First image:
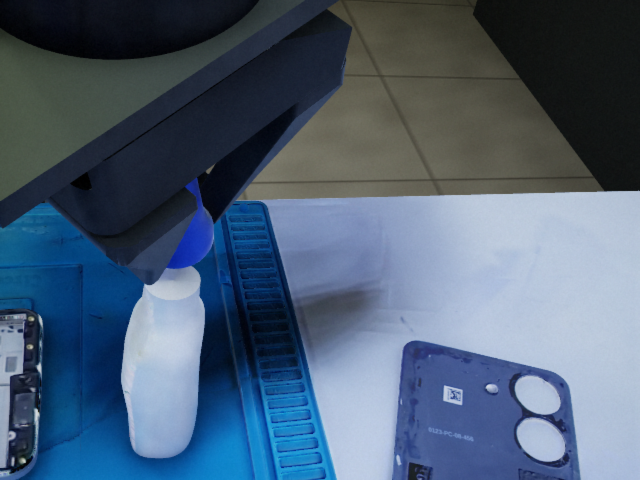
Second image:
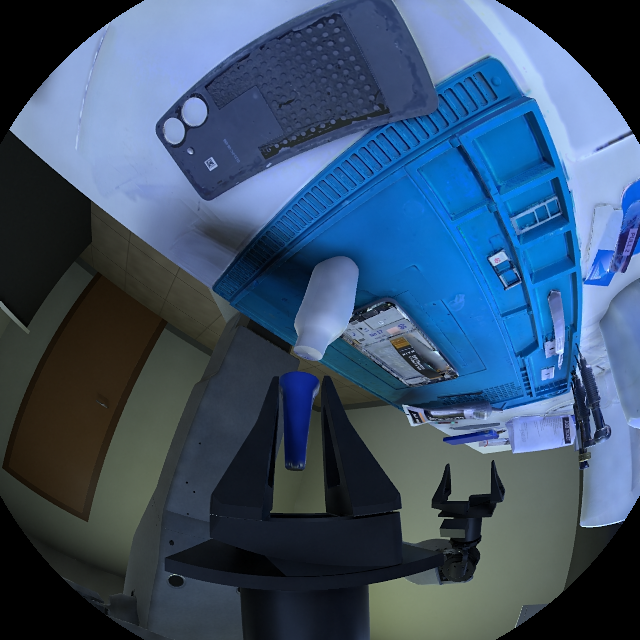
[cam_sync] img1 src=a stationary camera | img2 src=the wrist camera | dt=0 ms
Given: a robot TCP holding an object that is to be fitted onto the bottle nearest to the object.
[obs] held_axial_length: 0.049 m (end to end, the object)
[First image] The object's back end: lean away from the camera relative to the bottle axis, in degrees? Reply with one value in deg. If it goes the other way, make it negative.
-14.1
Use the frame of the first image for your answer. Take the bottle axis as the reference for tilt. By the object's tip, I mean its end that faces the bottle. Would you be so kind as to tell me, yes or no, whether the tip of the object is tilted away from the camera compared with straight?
Yes
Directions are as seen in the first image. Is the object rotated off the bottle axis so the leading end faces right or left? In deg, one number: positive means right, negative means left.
1.3
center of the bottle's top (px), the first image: (173, 280)
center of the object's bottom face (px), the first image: (176, 238)
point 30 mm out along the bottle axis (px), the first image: (175, 209)
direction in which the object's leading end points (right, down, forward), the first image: [-0.16, 0.54, 0.83]
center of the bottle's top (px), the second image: (308, 353)
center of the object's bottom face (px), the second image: (299, 381)
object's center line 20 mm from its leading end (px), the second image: (297, 414)
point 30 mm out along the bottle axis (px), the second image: (294, 400)
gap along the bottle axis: 18.5 mm
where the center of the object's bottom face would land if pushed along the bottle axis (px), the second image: (307, 353)
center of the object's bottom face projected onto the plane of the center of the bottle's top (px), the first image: (174, 280)
